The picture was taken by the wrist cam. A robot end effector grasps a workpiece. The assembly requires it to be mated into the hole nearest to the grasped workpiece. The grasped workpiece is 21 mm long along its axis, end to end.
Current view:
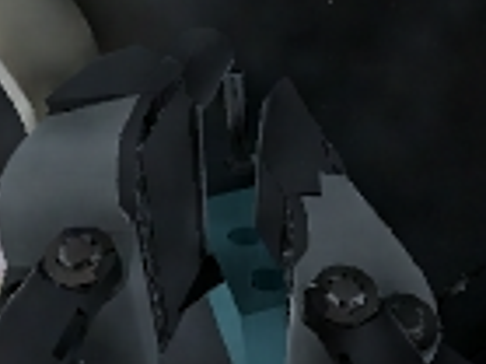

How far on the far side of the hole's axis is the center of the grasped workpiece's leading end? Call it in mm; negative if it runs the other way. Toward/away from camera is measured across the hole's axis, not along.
0.6

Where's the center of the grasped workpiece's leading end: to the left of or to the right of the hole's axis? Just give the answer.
left
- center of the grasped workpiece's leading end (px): (242, 167)
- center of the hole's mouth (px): (267, 279)
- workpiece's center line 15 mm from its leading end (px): (235, 100)
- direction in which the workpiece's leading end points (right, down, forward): [0.11, 0.93, 0.34]
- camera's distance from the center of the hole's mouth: 14.9 cm
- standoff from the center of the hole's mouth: 29.3 mm
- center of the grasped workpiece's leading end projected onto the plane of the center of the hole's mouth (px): (257, 278)
